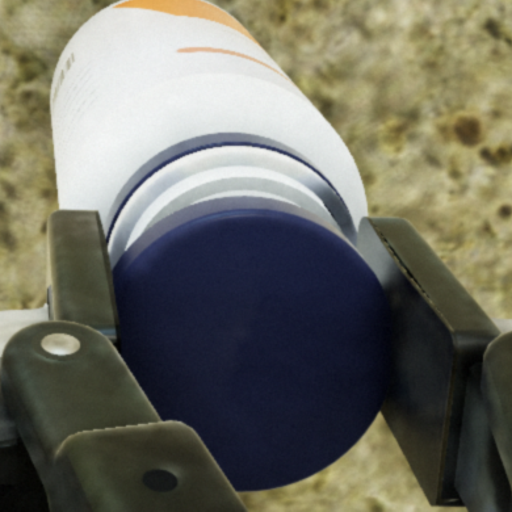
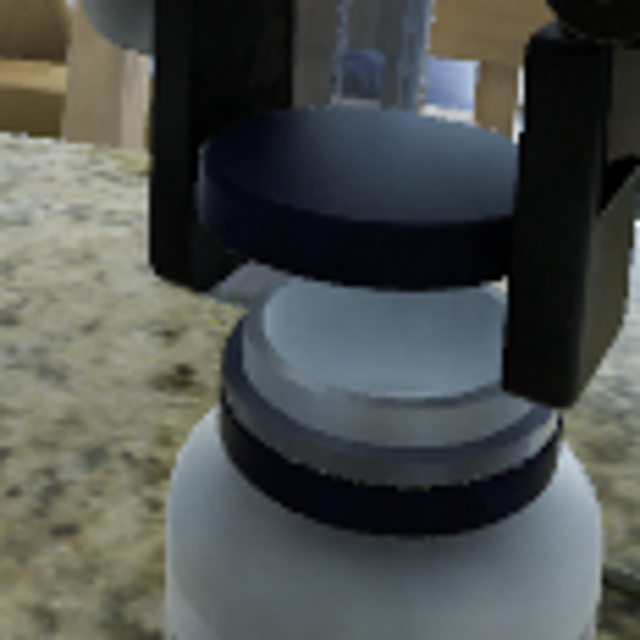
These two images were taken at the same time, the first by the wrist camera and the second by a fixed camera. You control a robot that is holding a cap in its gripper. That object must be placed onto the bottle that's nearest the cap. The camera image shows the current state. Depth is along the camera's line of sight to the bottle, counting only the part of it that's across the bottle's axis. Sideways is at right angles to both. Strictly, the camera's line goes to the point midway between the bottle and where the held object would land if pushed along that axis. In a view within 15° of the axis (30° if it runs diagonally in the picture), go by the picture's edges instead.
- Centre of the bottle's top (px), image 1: [240, 285]
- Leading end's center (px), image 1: [238, 334]
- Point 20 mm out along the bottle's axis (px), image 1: [269, 353]
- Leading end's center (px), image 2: [373, 213]
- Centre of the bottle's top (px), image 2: [392, 323]
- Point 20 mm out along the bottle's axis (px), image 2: [402, 154]
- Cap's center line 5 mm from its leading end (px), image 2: [377, 169]
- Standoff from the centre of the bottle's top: 13.0 mm
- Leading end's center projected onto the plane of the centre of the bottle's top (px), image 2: [367, 321]
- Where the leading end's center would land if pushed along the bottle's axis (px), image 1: [221, 292]
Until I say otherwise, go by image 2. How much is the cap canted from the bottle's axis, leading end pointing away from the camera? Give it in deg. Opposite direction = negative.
-2
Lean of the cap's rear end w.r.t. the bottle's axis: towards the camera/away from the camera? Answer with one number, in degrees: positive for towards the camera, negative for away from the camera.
-2
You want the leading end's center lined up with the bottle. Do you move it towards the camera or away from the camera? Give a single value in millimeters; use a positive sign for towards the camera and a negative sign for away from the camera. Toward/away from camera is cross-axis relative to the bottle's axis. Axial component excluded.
0.1
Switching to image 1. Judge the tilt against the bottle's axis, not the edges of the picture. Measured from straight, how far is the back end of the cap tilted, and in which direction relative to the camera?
2°, toward the camera
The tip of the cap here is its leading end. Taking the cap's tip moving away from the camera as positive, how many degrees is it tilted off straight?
2°
